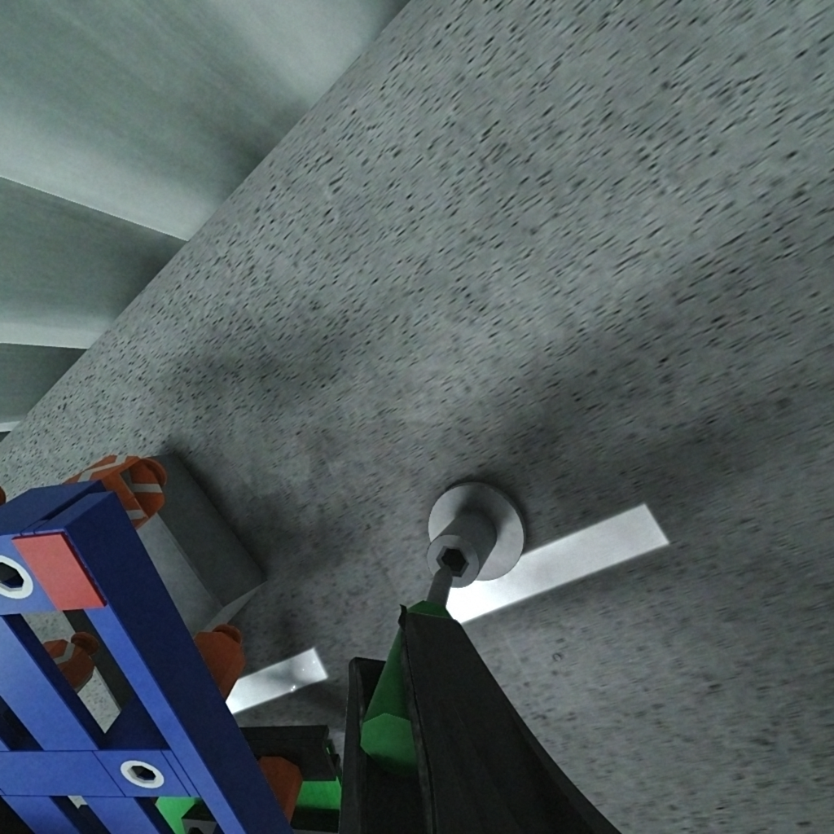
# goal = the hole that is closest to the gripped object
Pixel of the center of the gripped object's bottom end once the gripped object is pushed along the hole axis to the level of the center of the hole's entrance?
(450, 562)

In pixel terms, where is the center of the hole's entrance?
(452, 561)

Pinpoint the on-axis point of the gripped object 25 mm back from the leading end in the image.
(434, 610)

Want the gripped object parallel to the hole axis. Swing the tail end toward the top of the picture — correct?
yes

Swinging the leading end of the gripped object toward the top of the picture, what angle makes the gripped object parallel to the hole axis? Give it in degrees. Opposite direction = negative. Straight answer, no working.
-7

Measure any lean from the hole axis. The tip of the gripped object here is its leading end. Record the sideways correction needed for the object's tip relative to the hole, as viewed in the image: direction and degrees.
Right, 9°

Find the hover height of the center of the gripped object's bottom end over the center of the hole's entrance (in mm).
6

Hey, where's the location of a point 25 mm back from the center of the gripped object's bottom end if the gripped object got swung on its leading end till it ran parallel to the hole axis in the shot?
(422, 599)

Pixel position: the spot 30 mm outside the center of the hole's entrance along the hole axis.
(425, 597)
